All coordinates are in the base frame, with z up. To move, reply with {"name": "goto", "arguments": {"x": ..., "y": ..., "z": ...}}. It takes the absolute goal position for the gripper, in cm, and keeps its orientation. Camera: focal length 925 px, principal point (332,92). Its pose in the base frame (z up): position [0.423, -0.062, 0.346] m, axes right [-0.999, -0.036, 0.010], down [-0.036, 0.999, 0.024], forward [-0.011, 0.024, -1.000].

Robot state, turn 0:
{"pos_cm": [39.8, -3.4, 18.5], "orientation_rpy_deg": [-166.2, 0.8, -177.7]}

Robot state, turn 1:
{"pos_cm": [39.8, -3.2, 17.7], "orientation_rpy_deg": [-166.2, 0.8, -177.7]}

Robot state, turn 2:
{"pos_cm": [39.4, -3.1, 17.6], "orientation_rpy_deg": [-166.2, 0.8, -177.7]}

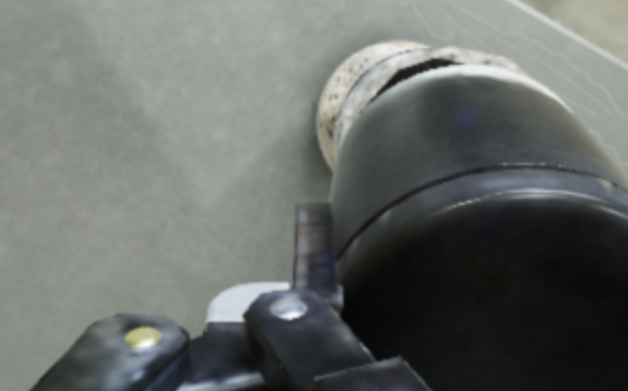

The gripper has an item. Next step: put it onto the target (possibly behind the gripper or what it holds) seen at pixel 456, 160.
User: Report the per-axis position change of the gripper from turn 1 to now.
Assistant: [-0.4, 0.1, -0.1]
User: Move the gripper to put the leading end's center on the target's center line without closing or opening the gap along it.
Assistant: {"name": "goto", "arguments": {"x": 39.2, "y": -3.3, "z": 17.6}}
